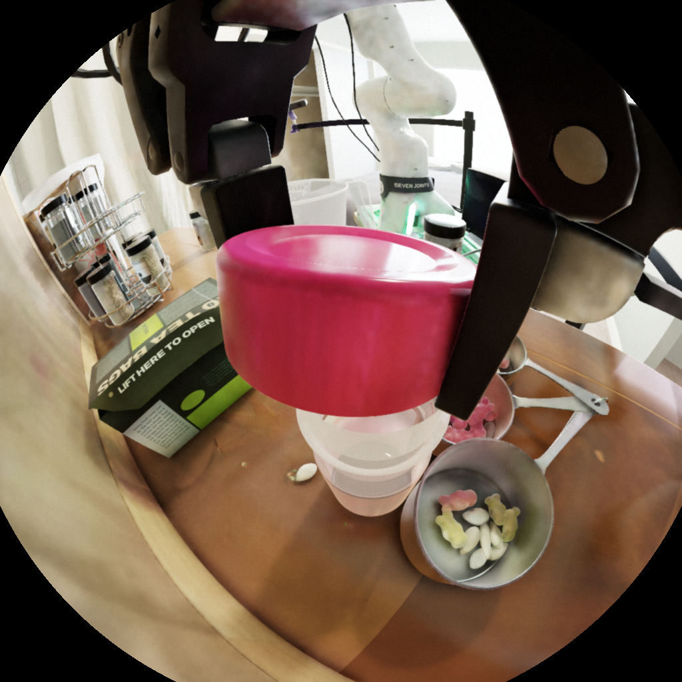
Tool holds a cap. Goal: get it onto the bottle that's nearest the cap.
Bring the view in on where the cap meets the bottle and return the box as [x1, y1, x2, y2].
[170, 190, 550, 570]
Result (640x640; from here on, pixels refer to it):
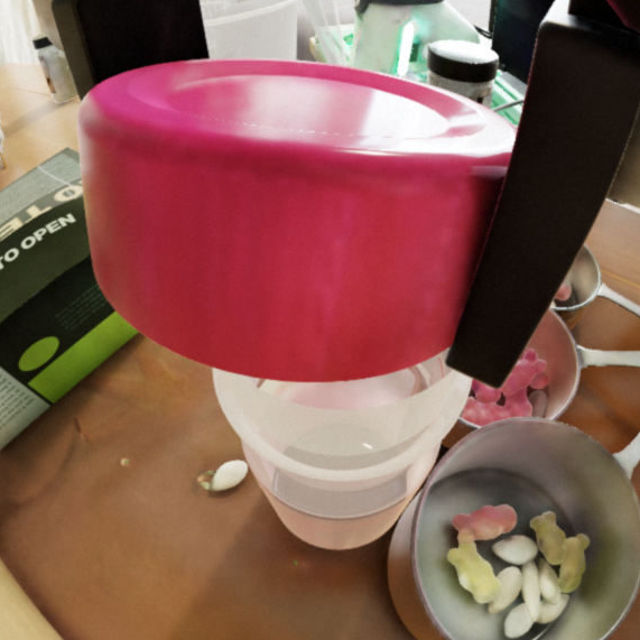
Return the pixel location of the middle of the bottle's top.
(343, 340)
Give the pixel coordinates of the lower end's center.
(293, 233)
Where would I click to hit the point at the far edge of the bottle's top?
(335, 249)
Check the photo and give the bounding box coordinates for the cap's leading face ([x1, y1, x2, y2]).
[93, 164, 484, 385]
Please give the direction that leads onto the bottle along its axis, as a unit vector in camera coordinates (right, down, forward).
[0.09, 0.70, 0.70]
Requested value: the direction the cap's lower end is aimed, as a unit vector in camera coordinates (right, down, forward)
[-0.08, 0.84, 0.53]
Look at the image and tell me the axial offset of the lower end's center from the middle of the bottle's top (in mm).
29.5
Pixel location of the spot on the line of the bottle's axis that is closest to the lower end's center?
(342, 221)
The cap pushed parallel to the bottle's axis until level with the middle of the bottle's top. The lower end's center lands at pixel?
(306, 351)
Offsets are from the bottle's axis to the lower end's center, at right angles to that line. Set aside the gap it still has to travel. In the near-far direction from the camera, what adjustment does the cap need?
Move it farther from the camera.
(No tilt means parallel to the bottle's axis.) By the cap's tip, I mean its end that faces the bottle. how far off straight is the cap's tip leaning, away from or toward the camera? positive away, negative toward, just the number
-13°
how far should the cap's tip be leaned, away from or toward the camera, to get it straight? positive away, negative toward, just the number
+13°
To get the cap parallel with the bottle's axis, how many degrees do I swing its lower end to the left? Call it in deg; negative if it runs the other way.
-10
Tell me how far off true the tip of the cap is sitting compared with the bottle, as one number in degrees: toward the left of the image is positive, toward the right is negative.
10°
